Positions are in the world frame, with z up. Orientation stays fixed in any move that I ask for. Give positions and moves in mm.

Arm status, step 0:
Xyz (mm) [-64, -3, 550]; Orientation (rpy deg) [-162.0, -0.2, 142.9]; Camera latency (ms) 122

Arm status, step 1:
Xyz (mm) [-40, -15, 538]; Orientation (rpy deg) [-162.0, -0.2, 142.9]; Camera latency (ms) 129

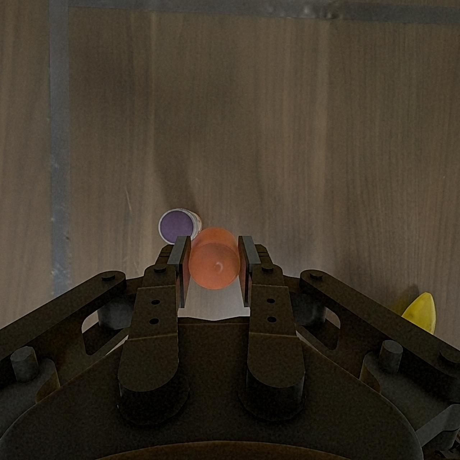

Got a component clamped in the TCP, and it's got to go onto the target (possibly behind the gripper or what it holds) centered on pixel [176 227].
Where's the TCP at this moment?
[-40, -15, 538]
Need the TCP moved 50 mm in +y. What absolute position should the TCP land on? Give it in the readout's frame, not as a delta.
[-40, 35, 538]
